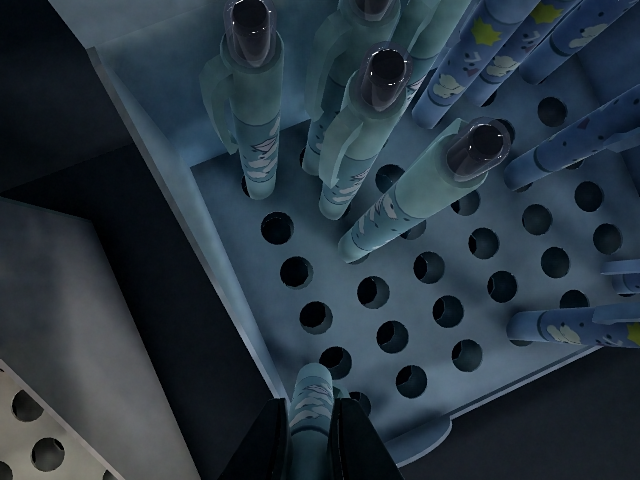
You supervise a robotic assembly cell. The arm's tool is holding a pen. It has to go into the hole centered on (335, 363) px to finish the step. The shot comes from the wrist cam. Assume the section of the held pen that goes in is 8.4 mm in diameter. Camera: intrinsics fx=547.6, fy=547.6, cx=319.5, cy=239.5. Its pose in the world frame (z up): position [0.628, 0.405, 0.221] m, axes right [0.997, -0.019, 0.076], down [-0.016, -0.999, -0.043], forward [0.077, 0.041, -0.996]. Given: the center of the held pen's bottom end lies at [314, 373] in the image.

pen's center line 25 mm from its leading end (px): [313, 388]
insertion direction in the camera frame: [-0.08, 0.04, 1.00]
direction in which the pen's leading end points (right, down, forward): [0.00, 0.07, 1.00]
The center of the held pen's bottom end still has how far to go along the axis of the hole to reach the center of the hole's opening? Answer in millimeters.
Unclear from nearly end-on: roughly 0 to 8 mm. A look from the side would help.
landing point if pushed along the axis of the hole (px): [314, 373]
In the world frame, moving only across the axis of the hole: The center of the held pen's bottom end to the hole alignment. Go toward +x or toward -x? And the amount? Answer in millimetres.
+x, 7.4 mm
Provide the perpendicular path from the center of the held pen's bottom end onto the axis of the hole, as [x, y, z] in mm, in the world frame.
[7.4, 3.2, 0.0]
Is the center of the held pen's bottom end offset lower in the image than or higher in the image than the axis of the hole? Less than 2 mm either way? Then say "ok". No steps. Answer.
lower
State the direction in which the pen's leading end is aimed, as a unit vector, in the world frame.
[0.08, -0.03, -1.00]
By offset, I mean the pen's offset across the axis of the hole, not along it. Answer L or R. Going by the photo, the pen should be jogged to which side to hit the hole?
R
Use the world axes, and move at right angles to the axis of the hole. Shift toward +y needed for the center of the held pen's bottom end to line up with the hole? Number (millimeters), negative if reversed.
+3.2
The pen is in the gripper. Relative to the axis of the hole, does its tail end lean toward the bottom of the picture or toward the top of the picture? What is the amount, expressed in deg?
up, 1.7 degrees
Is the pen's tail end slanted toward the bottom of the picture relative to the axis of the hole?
no
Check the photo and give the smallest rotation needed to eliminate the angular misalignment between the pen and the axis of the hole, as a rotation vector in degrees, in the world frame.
[2, 5, 0]
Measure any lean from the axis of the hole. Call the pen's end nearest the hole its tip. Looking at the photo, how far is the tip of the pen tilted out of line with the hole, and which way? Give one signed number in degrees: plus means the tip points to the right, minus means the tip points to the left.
4.6°
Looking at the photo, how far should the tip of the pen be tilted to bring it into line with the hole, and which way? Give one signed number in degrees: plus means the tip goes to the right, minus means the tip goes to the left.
-4.6°
